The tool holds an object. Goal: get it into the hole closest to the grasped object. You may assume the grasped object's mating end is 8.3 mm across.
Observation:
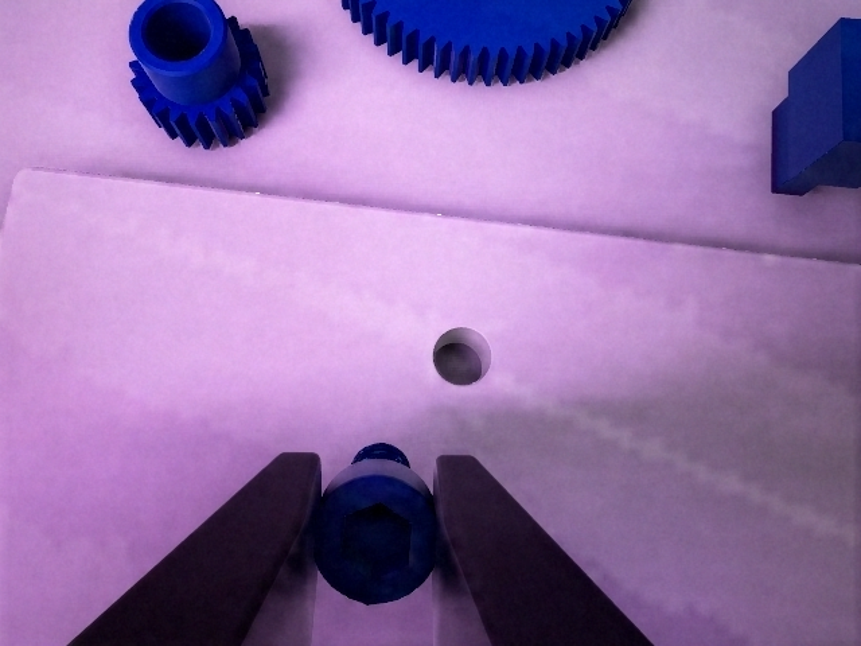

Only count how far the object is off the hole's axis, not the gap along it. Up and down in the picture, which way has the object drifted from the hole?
Down
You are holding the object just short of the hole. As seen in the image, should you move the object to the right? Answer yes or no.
Yes
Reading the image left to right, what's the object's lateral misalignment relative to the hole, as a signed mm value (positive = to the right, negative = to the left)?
-12 mm
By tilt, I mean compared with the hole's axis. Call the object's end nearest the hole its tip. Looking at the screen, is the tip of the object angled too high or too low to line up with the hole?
Too high
